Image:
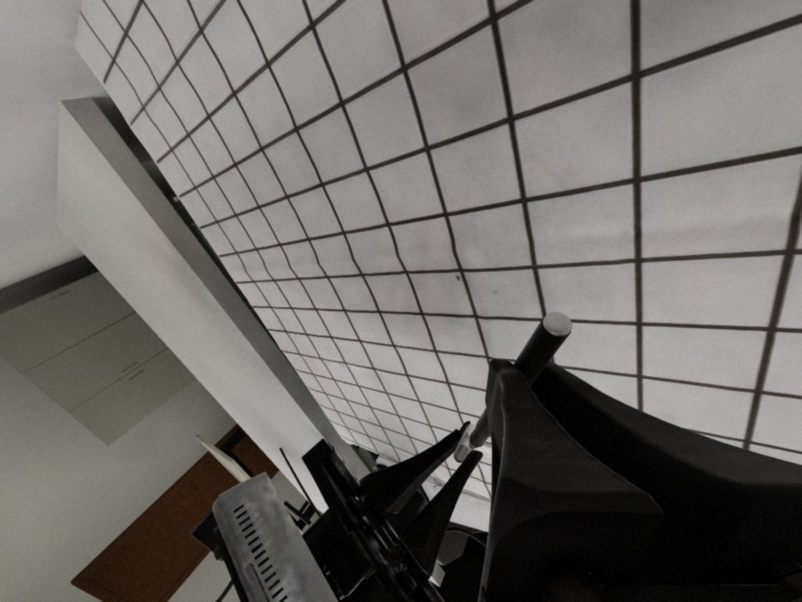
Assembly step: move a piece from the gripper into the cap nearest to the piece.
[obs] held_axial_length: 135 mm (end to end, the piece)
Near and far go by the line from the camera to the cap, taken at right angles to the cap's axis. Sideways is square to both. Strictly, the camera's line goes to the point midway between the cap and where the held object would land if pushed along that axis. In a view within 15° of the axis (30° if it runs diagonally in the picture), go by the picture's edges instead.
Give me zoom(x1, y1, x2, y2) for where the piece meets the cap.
zoom(410, 410, 510, 510)
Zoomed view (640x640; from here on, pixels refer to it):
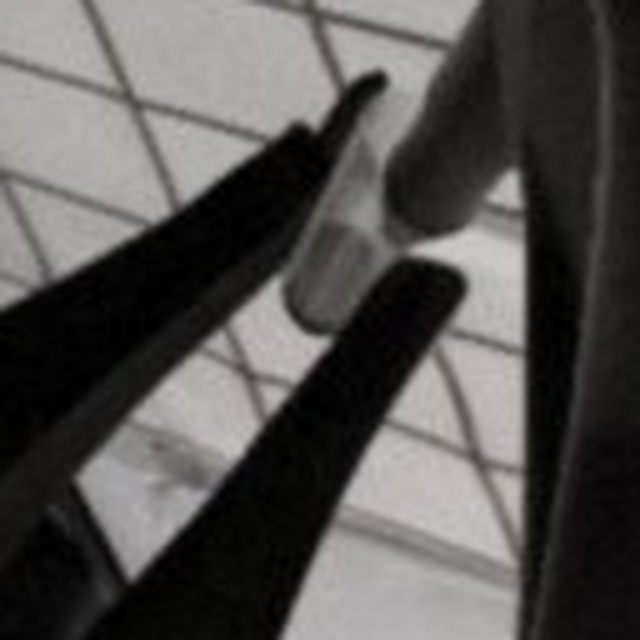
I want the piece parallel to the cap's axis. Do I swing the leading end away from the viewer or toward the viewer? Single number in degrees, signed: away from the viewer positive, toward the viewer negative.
-9
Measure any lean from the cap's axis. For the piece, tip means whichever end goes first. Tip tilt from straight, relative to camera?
9° away from the camera.
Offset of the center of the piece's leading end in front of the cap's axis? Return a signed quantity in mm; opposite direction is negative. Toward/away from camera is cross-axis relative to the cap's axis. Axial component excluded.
9.5
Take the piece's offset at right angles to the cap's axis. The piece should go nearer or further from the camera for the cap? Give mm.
Further, 9.5 mm.
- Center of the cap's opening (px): (409, 135)
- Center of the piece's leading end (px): (400, 230)
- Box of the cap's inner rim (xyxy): [363, 91, 454, 181]
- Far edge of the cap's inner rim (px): (429, 100)
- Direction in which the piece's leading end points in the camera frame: [0.00, 0.62, 0.79]
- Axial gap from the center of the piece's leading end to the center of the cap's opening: 1.4 mm
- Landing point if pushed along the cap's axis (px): (397, 235)
